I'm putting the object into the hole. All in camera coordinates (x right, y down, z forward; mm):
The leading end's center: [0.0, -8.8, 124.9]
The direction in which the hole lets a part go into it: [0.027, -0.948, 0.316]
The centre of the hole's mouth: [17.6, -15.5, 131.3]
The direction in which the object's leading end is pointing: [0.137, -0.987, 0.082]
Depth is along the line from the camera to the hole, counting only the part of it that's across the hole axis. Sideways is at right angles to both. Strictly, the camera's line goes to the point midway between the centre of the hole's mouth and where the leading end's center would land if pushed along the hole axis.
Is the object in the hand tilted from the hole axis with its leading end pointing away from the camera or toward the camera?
Toward

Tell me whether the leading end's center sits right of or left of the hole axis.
Left

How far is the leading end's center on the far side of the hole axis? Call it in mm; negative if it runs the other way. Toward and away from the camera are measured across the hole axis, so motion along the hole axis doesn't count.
-5.0

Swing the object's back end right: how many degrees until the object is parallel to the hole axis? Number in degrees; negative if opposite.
7
